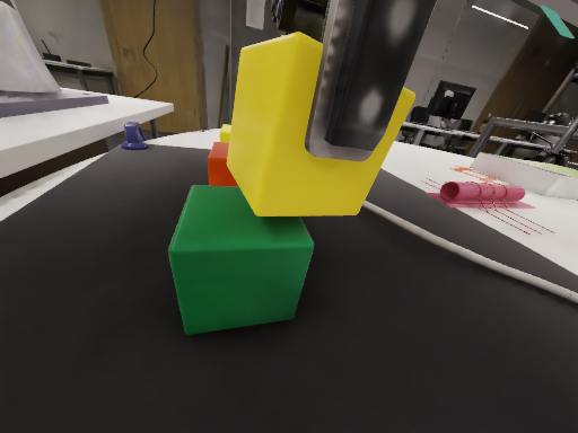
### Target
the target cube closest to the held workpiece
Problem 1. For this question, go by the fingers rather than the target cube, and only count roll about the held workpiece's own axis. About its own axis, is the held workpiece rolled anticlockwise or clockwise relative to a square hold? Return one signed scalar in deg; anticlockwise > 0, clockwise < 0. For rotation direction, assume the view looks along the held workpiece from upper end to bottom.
+12

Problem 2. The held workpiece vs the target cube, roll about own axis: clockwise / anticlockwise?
anticlockwise

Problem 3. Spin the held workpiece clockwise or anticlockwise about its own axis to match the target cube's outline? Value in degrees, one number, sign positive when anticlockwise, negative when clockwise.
-12

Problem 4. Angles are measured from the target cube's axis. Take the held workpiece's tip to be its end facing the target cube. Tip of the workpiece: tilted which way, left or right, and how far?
6° to the left

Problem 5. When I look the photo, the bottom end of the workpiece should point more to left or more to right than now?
right

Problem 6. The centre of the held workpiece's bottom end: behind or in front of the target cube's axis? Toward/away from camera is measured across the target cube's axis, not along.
behind

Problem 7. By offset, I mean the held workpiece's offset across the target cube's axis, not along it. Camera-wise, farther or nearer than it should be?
Farther

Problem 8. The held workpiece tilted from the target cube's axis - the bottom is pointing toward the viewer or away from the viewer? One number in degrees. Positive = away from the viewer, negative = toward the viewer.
-2

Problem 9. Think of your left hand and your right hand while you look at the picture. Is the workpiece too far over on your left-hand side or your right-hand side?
It's too far over on the right-hand side.

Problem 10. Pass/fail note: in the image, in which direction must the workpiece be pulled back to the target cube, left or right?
Left

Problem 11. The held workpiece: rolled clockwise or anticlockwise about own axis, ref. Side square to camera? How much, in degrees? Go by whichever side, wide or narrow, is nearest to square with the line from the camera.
32° anticlockwise

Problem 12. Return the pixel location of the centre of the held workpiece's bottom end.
[288, 190]

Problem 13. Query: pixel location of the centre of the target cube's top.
[244, 209]

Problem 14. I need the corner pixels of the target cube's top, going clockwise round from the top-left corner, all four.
[191, 183], [286, 187], [316, 243], [165, 249]

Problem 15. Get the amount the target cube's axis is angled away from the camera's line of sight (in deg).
60

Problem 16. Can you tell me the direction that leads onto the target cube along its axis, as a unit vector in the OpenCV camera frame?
[-0.16, 0.84, 0.51]

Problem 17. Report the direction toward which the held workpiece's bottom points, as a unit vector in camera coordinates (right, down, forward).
[-0.26, 0.85, 0.47]

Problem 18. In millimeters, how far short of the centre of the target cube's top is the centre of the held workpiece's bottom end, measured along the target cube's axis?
6 mm

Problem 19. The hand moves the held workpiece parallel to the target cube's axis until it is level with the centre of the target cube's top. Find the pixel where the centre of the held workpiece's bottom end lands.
[286, 201]
